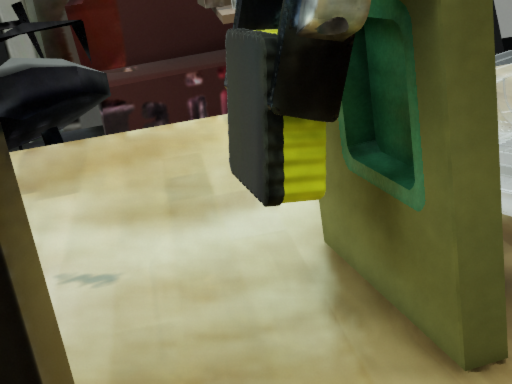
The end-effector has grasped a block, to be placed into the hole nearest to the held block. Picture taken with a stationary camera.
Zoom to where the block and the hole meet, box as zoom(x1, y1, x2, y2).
zoom(150, 0, 440, 290)
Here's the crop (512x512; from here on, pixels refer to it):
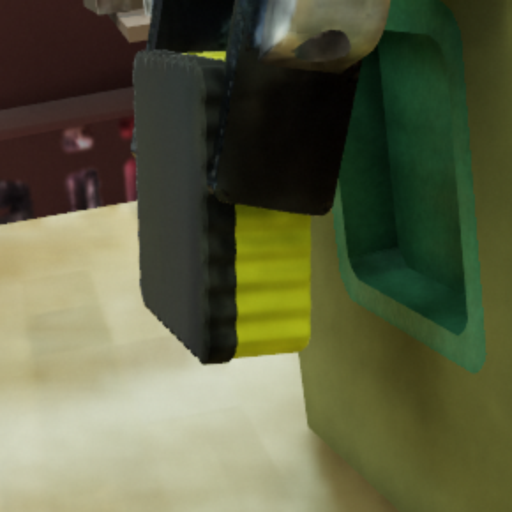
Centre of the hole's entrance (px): x=390, y=172
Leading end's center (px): x=266, y=192
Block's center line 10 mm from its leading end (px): x=214, y=196
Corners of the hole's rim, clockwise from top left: x=321, y=23, x=444, y=36, x=469, y=342, x=349, y=274
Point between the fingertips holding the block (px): x=219, y=199
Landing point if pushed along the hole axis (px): x=374, y=169

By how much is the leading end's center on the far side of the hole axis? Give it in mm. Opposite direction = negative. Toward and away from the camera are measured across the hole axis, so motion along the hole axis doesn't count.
7

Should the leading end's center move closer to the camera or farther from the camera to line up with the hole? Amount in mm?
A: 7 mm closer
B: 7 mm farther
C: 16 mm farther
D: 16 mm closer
A

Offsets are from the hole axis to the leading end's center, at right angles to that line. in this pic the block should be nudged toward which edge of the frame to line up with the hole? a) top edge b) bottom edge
b

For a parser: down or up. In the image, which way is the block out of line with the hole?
up

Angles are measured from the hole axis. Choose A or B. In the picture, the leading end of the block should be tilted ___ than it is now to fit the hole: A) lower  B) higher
B

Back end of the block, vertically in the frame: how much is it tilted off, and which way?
8°, up

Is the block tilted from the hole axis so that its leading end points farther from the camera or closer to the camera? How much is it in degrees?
1° farther
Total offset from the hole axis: 8 mm
